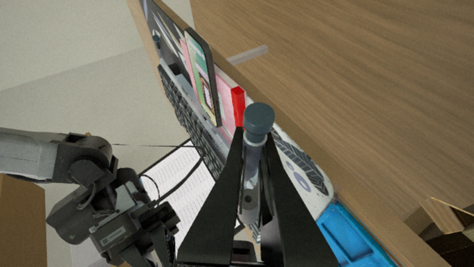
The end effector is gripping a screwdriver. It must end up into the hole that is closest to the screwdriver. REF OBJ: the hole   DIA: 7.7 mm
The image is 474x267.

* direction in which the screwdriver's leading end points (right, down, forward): [-0.04, 0.54, 0.84]

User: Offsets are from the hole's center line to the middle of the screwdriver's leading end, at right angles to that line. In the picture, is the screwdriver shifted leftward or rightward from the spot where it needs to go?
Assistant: It's shifted leftward.

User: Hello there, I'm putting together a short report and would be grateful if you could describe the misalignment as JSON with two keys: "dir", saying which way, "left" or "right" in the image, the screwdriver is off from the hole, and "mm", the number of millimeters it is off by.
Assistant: {"dir": "left", "mm": 3.0}

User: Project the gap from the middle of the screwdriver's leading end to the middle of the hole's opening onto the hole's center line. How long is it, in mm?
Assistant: Hard to tell at this size: roughly 17 to 41 mm. A closer look would settle it.
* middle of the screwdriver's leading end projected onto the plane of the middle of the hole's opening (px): x=245, y=200

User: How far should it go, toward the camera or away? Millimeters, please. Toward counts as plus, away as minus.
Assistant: -1.8 mm

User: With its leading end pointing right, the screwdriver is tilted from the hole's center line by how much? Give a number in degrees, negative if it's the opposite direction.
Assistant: -5

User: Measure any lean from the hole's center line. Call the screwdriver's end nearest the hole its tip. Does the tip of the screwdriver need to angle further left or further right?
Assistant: Further right
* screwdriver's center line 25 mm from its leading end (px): x=247, y=175

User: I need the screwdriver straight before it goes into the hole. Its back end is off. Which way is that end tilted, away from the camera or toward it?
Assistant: Toward the camera.

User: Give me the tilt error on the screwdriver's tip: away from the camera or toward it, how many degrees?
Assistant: Away from the camera, 7°
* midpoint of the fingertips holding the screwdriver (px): x=253, y=134
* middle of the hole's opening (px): x=248, y=198
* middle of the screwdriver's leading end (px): x=244, y=185
